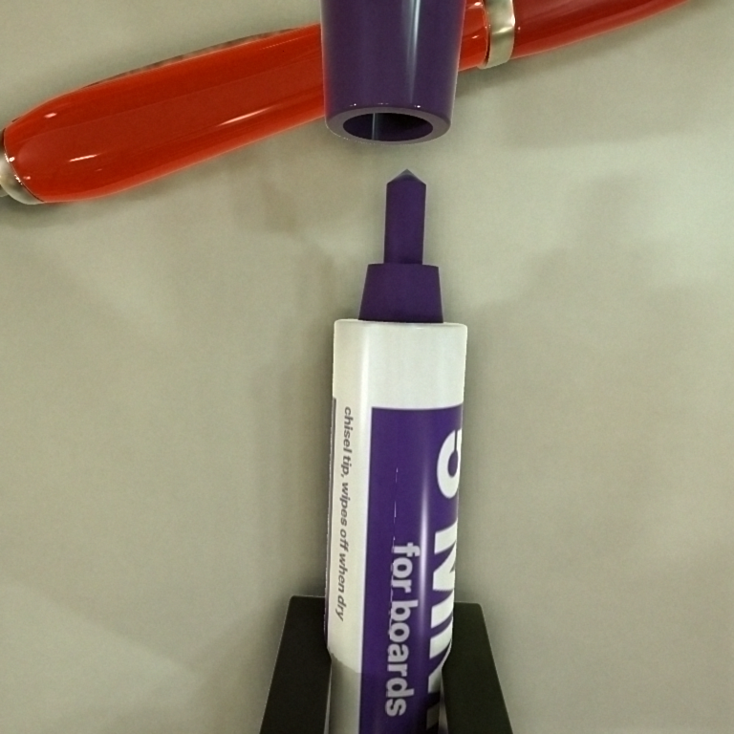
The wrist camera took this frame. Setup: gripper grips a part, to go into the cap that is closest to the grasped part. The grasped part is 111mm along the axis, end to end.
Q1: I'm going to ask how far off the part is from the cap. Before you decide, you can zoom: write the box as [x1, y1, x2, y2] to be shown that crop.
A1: [190, 70, 580, 460]
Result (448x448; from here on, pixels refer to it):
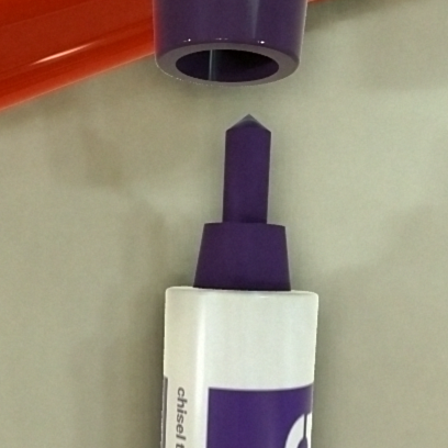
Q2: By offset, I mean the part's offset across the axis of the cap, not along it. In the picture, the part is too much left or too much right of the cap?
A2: Too much right
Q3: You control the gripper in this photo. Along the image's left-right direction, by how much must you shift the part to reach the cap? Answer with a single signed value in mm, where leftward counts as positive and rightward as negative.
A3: +3 mm
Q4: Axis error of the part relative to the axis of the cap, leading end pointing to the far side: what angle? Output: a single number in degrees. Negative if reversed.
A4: 0
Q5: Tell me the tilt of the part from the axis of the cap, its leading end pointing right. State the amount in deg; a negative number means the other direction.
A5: 0
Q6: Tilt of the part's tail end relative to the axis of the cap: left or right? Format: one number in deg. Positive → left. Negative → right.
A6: 0
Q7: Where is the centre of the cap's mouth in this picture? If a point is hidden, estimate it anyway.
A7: (227, 67)
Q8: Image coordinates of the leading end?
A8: (249, 113)
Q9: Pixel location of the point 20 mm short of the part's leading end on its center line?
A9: (241, 298)
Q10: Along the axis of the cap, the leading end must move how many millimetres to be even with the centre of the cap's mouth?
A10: 5 mm
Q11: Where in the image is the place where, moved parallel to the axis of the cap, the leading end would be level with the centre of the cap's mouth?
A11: (251, 66)
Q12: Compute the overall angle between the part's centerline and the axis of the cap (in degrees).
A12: 0
